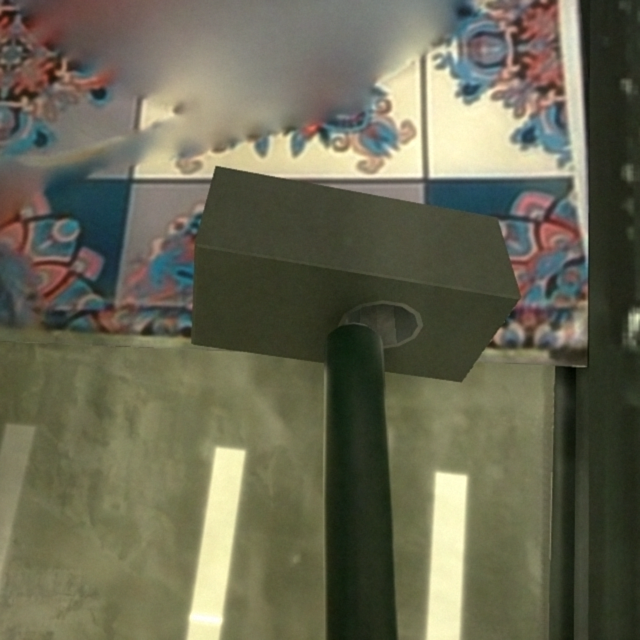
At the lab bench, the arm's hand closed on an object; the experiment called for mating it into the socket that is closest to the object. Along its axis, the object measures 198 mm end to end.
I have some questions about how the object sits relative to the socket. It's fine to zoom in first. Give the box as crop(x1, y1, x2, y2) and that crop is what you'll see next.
crop(250, 220, 530, 500)
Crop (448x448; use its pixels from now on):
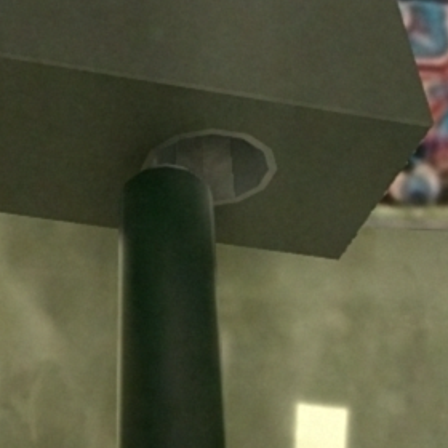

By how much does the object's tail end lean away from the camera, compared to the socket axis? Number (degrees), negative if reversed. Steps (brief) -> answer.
If it were straight, the object would be seen about 50° from end-on
It's seen about 42° from end-on
Its tail end leans 50 - 42 = 8° towards the camera, so its leading end points away from the camera
Final answer: -8

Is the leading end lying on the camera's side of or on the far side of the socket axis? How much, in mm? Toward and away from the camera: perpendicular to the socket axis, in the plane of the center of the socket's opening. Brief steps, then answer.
Leading end at (165, 181), socket at (208, 169)
Gap along the axis ≈ 1.9 mm
Pushed straight in, it lands at (165, 171)
Its miss has a component of 0.3 px away from the camera
Scale that way ≈ 4.35 px/mm
Offset = 0.3 / 4.35 = 0.1 mm
Final answer: 0.1 mm to the far side

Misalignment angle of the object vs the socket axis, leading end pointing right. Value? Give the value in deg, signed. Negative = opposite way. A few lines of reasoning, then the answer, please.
Leading end at (165, 181)
30 mm back along its center line: (169, 345)
If it were straight, that would be at (169, 363)
The difference has a component of 1.6 px right
At about 8.06 px/mm, that's 1.6 / 8.06 = 0.2 mm
Its tail end leans asin(0.2 / 30) = 0° that way
Final answer: 0

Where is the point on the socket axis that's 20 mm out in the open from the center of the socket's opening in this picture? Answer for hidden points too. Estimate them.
(216, 282)
